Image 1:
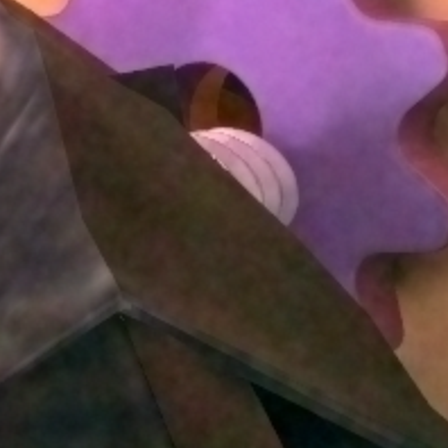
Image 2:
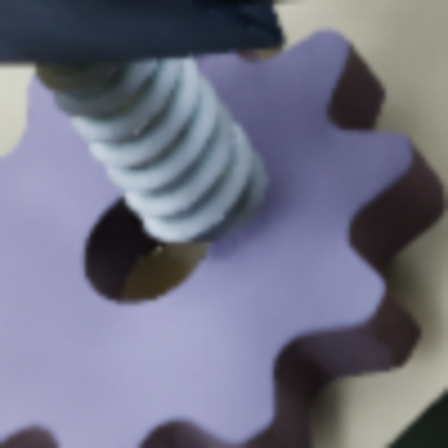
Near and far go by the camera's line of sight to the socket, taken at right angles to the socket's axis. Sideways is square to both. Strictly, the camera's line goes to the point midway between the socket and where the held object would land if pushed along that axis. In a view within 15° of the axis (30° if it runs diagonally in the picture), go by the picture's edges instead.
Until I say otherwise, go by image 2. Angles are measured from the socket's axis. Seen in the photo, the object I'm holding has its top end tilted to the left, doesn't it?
No
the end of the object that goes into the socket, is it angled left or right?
left
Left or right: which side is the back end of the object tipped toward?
Right
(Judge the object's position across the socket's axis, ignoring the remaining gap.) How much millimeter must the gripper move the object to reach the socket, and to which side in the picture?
7.6 mm to the left
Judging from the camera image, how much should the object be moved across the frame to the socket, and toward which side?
7.6 mm toward the left
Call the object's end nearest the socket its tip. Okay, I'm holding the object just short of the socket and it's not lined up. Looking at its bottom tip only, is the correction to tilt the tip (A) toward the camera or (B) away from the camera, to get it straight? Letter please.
B
